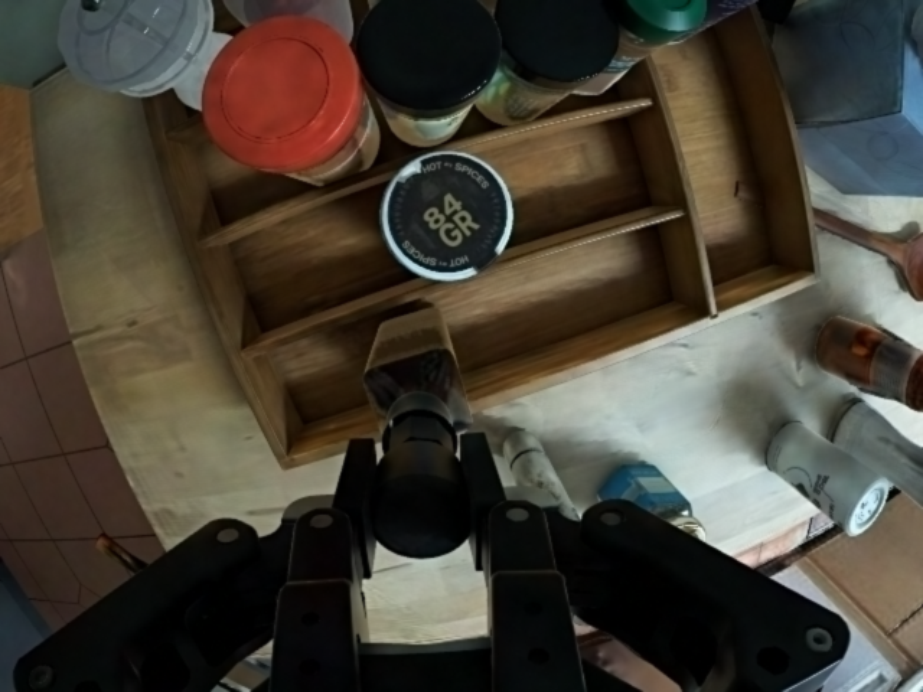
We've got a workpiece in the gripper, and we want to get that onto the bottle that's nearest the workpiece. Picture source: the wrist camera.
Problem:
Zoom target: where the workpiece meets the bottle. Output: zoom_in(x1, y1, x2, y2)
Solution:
zoom_in(340, 380, 510, 550)
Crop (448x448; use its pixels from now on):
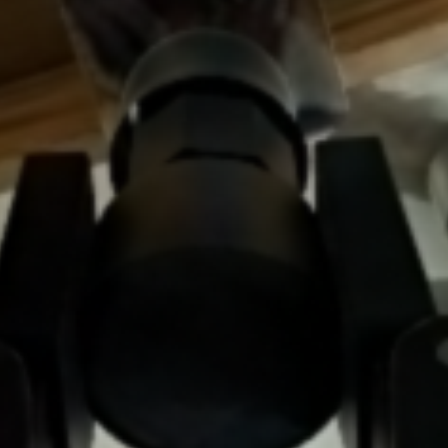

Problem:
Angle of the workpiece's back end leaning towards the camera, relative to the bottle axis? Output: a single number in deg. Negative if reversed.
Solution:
0

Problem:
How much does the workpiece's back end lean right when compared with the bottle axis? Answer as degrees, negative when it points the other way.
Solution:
0
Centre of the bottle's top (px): (210, 228)
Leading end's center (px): (209, 261)
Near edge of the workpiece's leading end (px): (206, 155)
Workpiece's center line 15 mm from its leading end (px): (211, 340)
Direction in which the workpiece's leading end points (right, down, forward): [-0.09, -0.27, 0.96]

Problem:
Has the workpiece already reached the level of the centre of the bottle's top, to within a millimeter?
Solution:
No
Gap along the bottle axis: 9.7 mm
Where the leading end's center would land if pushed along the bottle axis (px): (208, 217)
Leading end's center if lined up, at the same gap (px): (212, 273)
